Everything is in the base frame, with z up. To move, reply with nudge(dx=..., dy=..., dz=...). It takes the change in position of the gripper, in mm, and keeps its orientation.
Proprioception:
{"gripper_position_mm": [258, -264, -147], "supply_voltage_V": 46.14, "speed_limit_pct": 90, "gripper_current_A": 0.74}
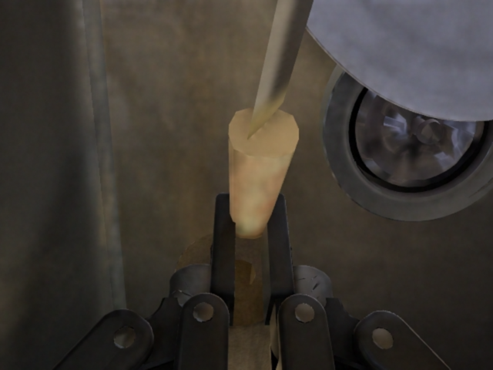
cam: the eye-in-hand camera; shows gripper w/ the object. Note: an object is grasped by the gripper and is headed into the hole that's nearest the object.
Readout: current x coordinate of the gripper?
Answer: 258 mm
